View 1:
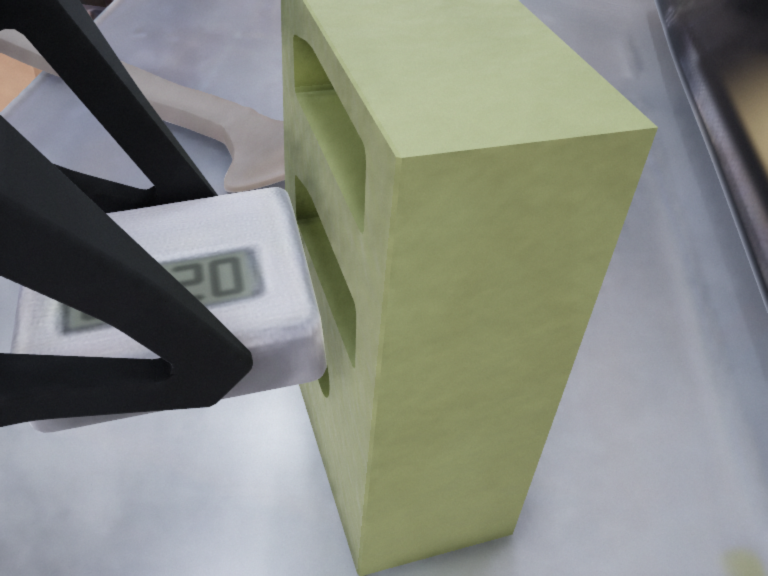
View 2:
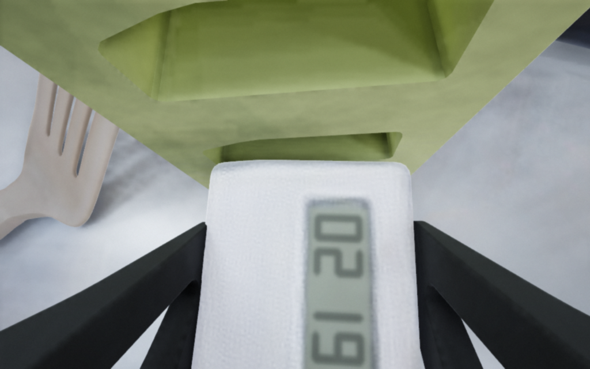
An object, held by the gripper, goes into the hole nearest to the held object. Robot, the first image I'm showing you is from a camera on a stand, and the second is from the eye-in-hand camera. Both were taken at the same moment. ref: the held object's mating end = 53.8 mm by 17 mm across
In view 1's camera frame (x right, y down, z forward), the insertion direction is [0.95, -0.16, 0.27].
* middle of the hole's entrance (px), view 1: (322, 257)
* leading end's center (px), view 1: (305, 266)
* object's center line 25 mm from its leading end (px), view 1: (193, 287)
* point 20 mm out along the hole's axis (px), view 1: (234, 270)
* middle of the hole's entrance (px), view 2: (301, 152)
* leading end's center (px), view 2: (308, 166)
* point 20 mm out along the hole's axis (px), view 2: (304, 222)
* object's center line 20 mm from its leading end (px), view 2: (306, 239)
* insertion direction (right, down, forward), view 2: [-0.03, -0.95, 0.30]
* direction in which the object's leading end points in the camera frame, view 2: [0.04, -0.98, 0.20]
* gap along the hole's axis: 0.004 m
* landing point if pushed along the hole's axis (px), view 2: (307, 152)
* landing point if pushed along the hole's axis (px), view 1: (324, 263)
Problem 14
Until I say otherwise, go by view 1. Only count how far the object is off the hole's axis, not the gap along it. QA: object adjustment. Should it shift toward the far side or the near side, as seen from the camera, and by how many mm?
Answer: Far side, 1 mm
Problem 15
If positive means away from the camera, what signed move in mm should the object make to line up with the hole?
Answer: +1 mm
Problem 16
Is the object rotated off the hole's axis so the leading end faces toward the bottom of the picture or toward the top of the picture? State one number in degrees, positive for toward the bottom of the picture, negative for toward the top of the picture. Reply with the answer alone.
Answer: -1.4
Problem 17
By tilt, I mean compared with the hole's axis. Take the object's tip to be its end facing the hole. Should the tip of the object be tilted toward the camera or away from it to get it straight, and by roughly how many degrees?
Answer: Away from the camera, 6.9°
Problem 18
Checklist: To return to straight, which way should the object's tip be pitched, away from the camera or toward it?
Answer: The tip should be pitched 6.9° away from the camera.
